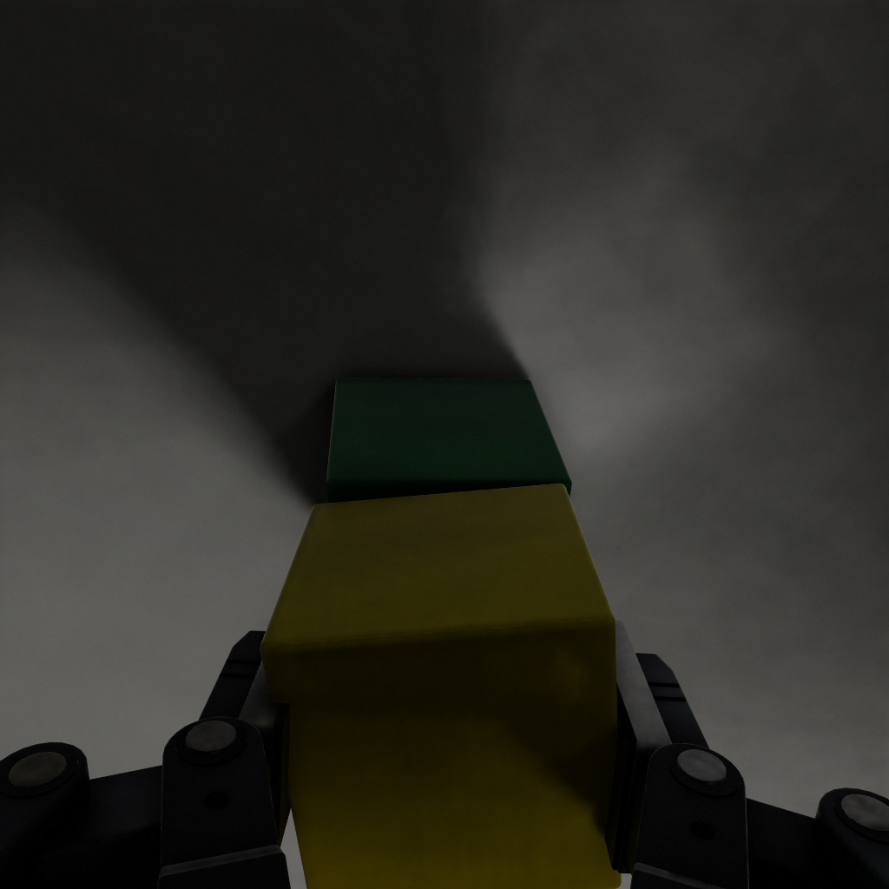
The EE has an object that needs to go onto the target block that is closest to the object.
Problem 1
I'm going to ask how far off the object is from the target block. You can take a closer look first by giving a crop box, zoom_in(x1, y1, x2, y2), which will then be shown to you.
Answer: zoom_in(80, 320, 620, 860)
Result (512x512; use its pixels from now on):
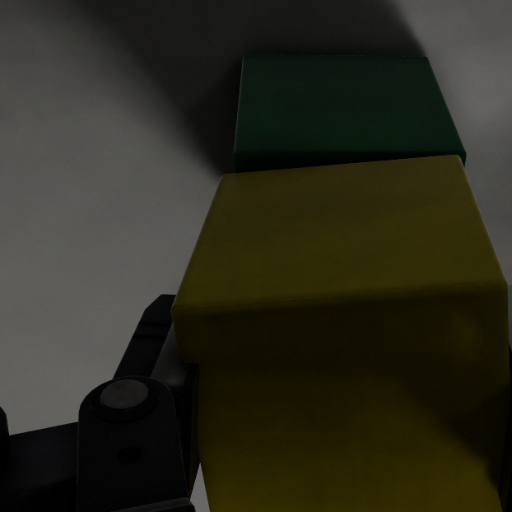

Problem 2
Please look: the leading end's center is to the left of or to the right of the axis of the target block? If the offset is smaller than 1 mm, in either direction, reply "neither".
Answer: neither

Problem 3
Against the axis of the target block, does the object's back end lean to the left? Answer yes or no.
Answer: Yes

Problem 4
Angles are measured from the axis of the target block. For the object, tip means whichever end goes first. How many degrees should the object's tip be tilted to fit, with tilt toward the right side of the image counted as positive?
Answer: -3°

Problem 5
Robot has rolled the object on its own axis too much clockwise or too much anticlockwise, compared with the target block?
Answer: anticlockwise

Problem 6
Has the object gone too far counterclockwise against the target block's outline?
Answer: Yes

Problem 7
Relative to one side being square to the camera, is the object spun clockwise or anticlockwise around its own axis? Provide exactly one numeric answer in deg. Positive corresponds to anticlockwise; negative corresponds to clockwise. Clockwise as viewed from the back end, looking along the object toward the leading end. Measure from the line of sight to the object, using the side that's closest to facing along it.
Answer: 5

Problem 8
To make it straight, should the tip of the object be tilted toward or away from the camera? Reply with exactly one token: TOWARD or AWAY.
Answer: TOWARD

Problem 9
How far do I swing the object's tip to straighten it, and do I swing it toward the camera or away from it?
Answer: 11°, toward the camera
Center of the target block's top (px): [346, 246]
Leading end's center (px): [350, 267]
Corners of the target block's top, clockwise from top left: [231, 152], [468, 152], [443, 325], [237, 329]
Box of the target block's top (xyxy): [231, 152, 468, 329]
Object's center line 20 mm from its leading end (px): [351, 322]
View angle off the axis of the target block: 40 deg
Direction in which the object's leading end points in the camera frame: [0.00, -0.33, 0.94]
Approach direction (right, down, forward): [-0.08, -0.49, 0.87]
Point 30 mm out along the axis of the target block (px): [358, 347]
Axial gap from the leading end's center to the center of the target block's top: 8 mm
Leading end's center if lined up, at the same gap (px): [349, 268]
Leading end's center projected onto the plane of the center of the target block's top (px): [347, 245]
